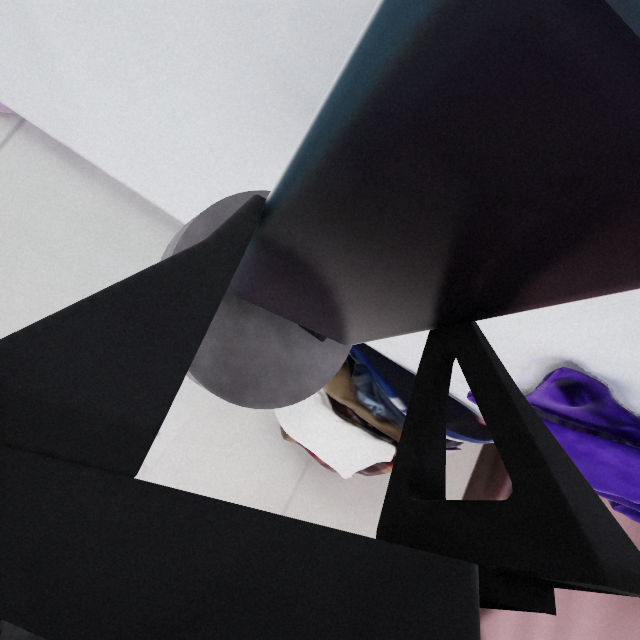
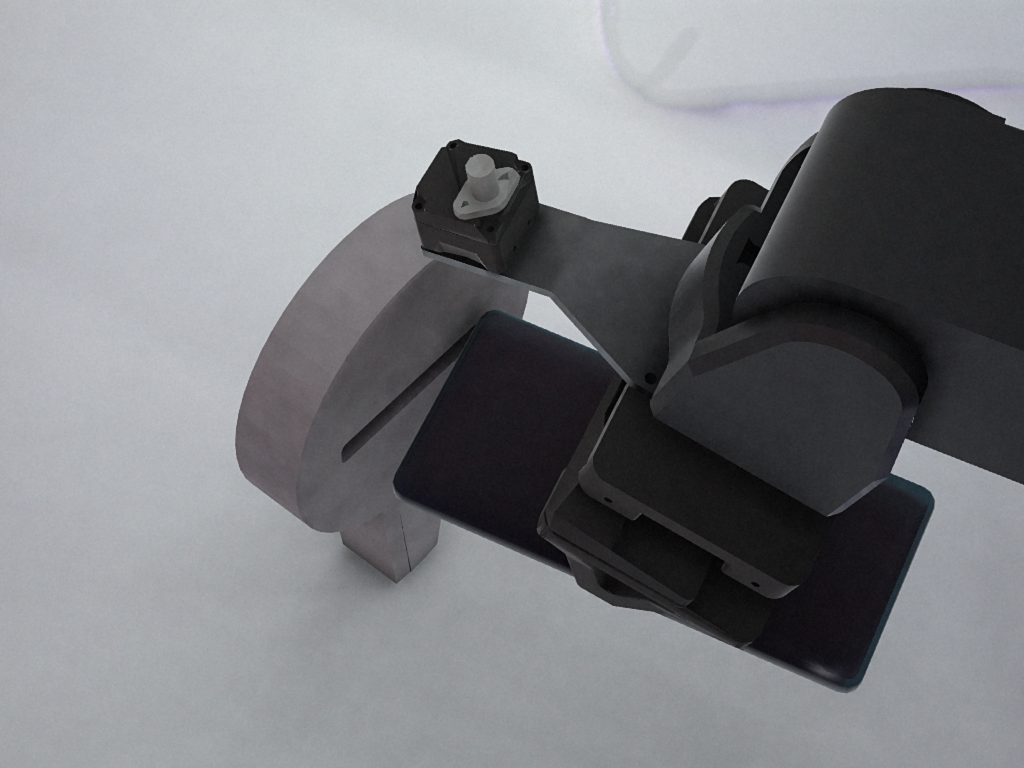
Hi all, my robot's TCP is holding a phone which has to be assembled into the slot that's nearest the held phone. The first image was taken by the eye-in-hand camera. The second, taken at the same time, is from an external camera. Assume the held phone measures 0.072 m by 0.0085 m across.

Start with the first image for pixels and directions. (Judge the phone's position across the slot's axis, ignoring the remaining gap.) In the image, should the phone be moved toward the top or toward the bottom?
Top
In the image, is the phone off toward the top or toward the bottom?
Bottom
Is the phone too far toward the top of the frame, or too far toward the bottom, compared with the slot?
Too far toward the bottom
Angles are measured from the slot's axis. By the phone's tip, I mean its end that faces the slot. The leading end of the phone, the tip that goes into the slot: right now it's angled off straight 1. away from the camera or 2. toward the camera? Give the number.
1
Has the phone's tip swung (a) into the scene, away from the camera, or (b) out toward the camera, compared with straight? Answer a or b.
a
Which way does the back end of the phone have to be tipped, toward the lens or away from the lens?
Away from the lens
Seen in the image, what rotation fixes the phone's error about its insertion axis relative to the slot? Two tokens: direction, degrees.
clockwise 7.0
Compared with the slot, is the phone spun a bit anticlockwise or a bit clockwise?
anticlockwise
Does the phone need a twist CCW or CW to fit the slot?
It needs a 7.0° twist CW.
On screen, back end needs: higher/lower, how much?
Lower, 10.7°
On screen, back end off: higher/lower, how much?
Higher, 10.7°
